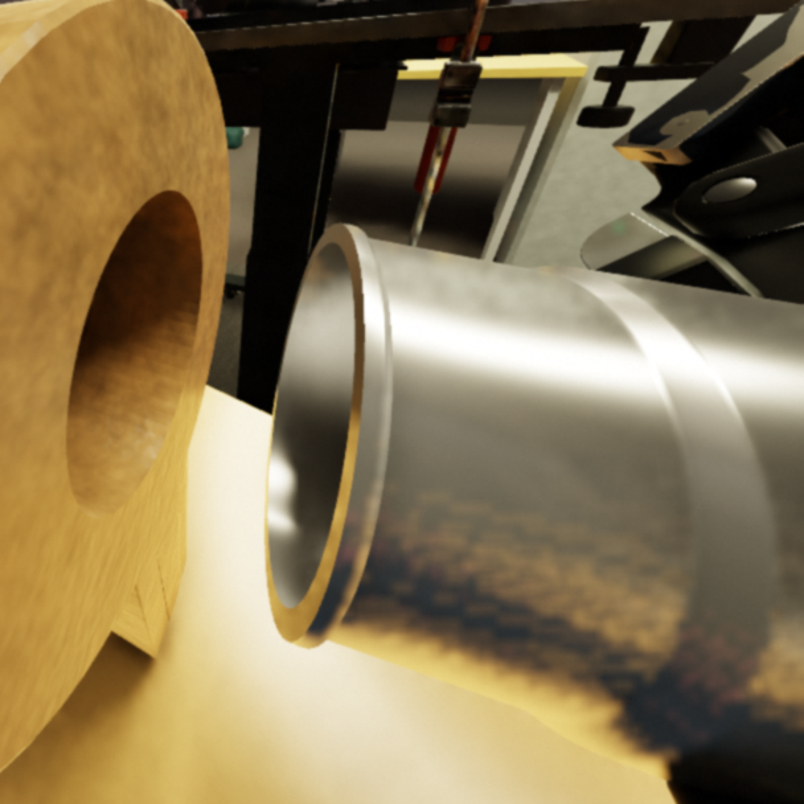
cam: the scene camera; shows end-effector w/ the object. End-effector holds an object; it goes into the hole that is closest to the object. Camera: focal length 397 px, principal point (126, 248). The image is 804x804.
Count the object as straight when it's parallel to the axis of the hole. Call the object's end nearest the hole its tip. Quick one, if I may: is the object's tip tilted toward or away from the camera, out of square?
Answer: Toward
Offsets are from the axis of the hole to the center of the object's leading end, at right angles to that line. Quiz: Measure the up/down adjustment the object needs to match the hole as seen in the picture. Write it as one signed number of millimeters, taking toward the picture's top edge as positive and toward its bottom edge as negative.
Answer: +3 mm
